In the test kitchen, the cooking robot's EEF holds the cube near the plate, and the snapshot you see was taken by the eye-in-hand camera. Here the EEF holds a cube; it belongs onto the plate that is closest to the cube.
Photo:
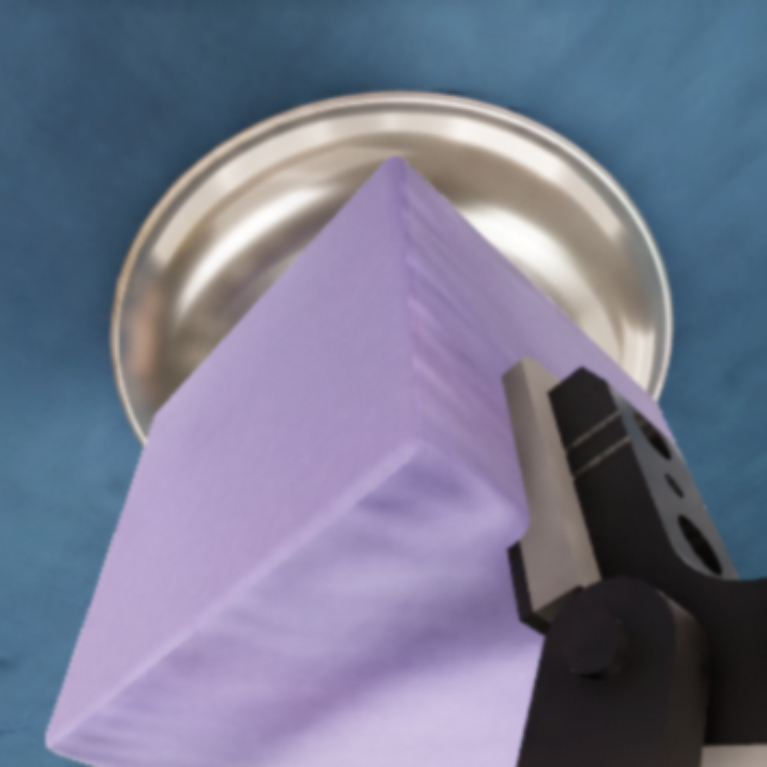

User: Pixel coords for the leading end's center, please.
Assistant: (406, 406)
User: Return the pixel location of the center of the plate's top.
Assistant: (396, 417)
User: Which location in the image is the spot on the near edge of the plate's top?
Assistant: (377, 195)
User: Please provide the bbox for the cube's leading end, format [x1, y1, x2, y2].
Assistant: [153, 146, 657, 570]
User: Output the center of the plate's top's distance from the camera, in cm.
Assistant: 18.2 cm
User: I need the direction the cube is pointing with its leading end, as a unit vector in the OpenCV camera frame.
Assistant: [-0.03, -0.67, 0.74]
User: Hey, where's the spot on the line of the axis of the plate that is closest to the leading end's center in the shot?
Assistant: (402, 486)
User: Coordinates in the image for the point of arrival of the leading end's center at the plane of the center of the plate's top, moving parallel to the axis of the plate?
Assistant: (400, 339)
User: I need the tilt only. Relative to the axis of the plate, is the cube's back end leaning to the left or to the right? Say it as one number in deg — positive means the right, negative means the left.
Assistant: -1
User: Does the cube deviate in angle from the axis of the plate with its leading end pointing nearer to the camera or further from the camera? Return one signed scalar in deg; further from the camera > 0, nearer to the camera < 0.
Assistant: 0
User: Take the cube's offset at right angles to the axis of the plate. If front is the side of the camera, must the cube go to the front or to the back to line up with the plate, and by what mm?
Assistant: To the back, 22 mm.
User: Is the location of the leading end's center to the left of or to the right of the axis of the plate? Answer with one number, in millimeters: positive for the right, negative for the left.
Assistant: +2
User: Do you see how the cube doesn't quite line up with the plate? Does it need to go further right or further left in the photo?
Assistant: It needs to go further left.
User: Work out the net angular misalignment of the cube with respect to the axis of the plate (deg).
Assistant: 1°
